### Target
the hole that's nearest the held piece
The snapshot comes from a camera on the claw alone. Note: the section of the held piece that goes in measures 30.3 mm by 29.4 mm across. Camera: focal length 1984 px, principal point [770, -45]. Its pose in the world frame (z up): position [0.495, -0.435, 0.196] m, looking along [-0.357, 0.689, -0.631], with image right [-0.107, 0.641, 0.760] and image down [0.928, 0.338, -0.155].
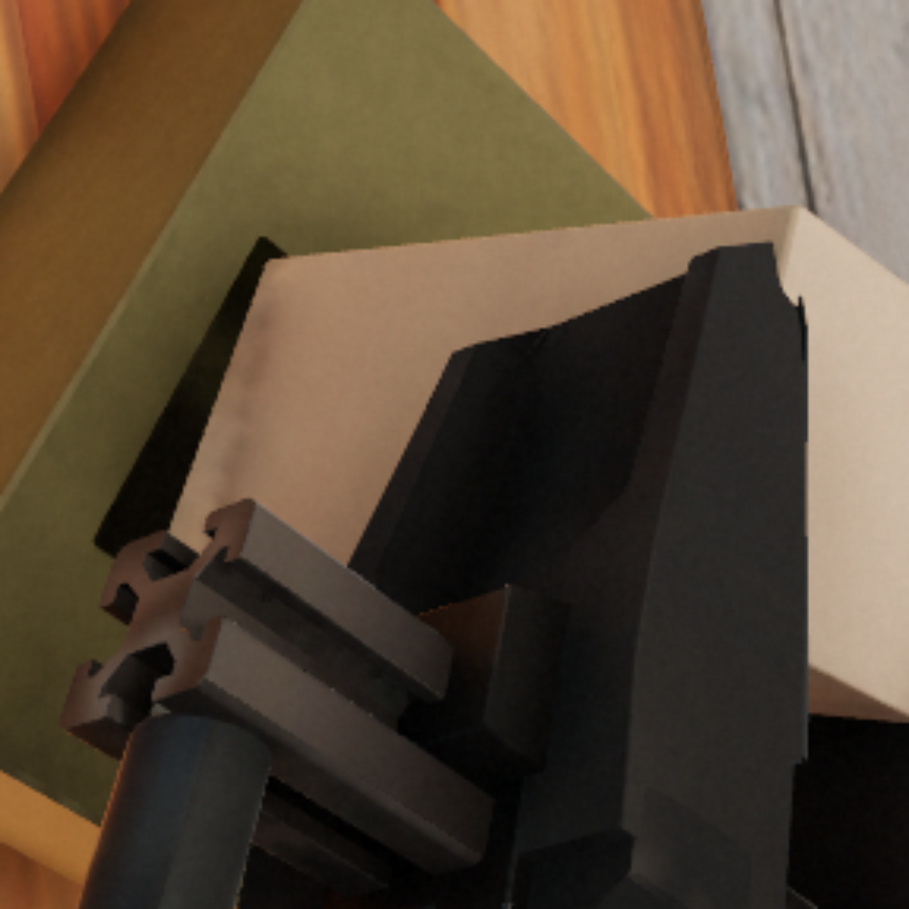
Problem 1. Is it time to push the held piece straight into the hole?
Not yet. Roll the held piece 9° clockwise, as seen from its tail end. Then slide it straight in.
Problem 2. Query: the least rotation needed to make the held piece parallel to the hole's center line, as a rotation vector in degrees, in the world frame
[0, 0, 0]
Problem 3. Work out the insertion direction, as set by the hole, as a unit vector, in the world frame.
[0.00, 0.00, -1.00]
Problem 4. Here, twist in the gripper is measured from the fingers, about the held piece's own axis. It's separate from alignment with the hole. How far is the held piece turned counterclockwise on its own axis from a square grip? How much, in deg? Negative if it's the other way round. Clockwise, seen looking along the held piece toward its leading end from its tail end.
9
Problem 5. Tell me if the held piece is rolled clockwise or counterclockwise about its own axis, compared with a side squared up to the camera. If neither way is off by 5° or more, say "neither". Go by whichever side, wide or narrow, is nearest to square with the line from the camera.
Clockwise
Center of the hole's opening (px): [300, 470]
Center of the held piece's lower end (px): [332, 472]
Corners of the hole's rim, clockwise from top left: [261, 233], [480, 414], [341, 710], [85, 539]
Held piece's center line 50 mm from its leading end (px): [738, 473]
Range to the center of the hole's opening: 19.7 cm
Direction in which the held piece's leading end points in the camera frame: [-0.76, 0.16, 0.63]
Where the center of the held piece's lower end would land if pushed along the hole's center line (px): [302, 472]
